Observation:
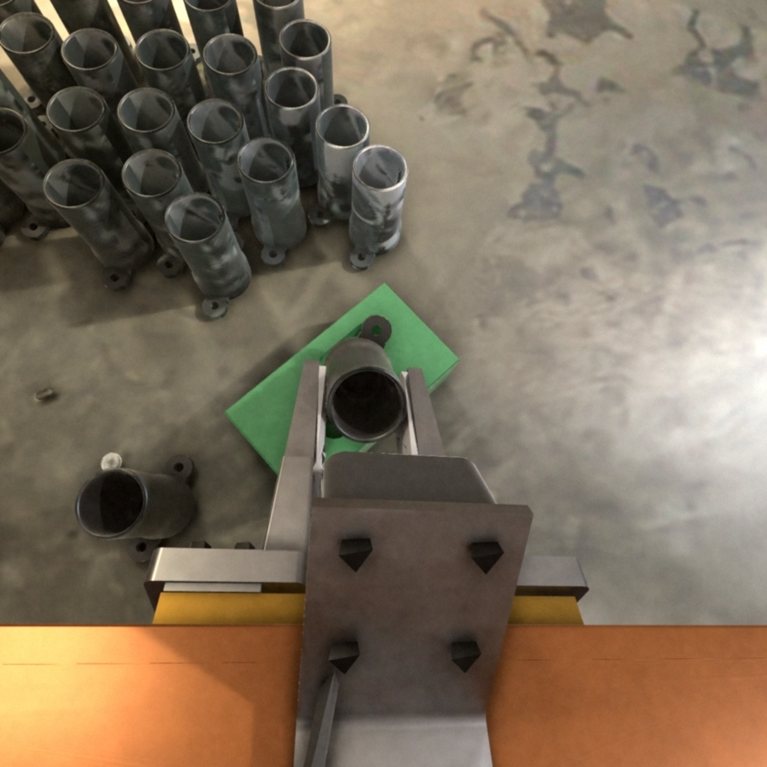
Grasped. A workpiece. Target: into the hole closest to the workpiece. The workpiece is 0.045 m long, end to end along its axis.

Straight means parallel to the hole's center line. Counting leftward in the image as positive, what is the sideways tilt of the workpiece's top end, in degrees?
-4°
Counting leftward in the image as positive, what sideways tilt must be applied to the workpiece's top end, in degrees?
4°
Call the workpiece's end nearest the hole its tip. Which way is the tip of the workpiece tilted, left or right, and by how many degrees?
Left, 4 degrees
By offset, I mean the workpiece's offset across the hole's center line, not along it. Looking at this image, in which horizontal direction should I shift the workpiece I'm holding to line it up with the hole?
To the left.
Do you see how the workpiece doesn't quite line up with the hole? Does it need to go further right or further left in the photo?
It needs to go further left.
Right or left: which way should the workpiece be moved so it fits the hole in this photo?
left
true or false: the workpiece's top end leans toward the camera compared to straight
true
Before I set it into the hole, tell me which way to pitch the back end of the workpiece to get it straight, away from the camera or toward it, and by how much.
Away from the camera by 29°
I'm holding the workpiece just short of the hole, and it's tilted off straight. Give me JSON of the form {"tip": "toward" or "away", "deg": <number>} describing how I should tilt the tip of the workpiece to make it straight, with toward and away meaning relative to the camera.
{"tip": "toward", "deg": 29}
